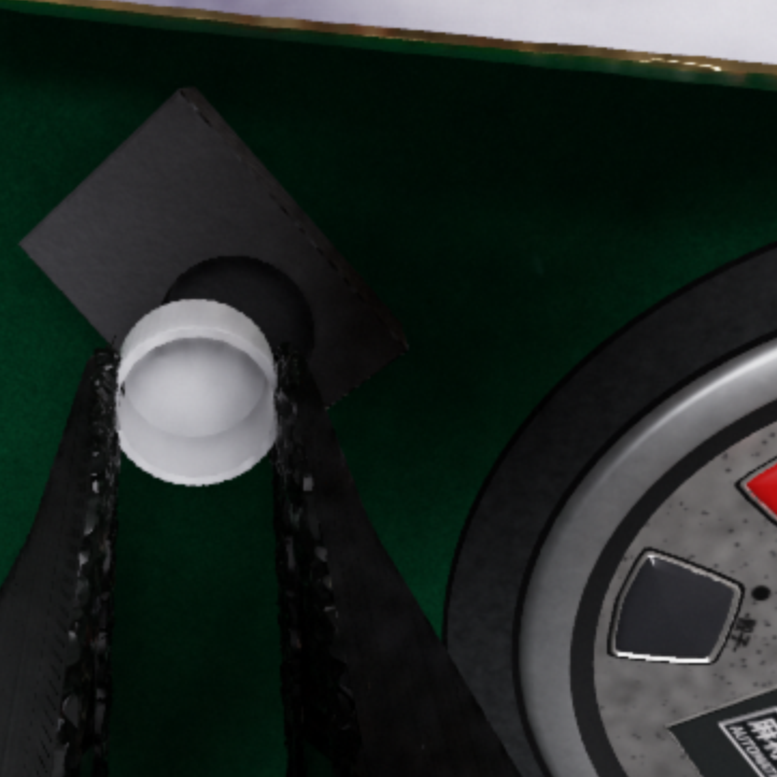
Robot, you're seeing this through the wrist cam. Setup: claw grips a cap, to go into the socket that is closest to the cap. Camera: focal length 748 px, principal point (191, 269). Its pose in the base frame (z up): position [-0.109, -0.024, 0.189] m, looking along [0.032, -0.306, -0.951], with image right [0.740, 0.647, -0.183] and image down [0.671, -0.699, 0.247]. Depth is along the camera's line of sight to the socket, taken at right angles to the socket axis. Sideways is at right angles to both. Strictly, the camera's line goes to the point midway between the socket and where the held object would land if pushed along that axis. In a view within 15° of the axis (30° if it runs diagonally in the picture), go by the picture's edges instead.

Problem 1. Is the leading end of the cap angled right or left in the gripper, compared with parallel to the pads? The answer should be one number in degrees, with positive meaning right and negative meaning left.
1
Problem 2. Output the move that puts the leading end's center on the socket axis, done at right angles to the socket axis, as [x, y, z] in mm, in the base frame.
[4.3, 1.0, 0.0]
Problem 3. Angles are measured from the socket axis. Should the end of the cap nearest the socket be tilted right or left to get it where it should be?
right
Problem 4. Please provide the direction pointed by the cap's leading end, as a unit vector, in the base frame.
[-0.18, -0.08, -0.98]
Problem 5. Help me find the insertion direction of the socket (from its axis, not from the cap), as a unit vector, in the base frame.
[0.00, 0.00, -1.00]
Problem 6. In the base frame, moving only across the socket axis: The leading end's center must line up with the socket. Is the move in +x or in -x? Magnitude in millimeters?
+x, 4 mm
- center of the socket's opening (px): (234, 332)
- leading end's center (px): (195, 370)
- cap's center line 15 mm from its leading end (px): (195, 408)
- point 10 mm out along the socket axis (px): (228, 347)
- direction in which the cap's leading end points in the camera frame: [0.00, -0.30, 0.95]
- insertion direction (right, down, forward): [0.18, -0.25, 0.95]
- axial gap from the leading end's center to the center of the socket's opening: 29 mm
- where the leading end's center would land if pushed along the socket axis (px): (218, 322)
